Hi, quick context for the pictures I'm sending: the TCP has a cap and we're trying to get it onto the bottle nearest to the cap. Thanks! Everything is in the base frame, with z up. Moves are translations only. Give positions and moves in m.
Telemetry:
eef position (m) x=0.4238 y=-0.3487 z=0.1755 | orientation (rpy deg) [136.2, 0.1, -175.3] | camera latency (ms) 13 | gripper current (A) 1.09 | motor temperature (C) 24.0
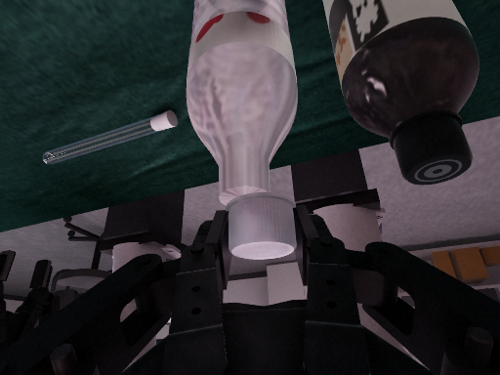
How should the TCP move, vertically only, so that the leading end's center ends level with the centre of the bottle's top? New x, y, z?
x=0.4238 y=-0.3487 z=0.1700
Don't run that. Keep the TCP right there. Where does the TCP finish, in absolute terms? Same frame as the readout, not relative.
x=0.4238 y=-0.3487 z=0.1755
